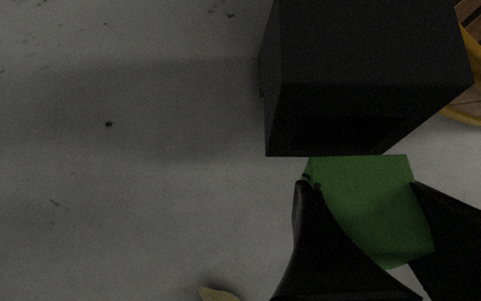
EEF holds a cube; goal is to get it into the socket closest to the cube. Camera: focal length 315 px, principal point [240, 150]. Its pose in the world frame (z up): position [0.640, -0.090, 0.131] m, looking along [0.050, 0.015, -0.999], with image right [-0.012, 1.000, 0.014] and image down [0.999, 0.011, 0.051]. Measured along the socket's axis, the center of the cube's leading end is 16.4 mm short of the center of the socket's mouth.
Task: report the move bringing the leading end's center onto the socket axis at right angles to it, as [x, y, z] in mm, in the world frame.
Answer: [-0.2, 0.1, 0.5]
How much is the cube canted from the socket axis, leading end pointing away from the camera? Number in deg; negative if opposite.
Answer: 9
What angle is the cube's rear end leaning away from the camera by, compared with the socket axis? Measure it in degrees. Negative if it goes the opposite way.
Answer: -9
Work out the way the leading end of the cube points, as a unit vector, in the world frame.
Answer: [-0.84, -0.04, -0.54]
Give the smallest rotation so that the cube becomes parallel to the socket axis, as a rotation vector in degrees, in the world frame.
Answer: [1, 10, -2]
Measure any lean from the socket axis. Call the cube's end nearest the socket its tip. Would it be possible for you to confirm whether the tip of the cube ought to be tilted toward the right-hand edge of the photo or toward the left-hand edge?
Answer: It ought to be tilted toward the right-hand edge.
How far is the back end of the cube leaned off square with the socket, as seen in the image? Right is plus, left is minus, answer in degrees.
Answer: 6°
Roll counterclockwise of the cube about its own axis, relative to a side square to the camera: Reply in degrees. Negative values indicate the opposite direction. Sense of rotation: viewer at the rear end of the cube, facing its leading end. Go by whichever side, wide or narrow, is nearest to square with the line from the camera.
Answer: -21
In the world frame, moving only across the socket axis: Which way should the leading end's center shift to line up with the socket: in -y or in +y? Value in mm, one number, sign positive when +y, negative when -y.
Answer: 0.1
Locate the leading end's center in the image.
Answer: [344, 174]
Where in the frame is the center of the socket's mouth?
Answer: [340, 135]
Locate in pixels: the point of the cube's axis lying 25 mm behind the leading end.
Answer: [358, 238]
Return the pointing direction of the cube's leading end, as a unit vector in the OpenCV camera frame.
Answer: [-0.04, -0.87, 0.49]
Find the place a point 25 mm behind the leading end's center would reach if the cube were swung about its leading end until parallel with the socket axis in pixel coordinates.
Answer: [351, 240]
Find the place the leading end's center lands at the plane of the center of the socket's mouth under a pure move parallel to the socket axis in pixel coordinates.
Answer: [340, 136]
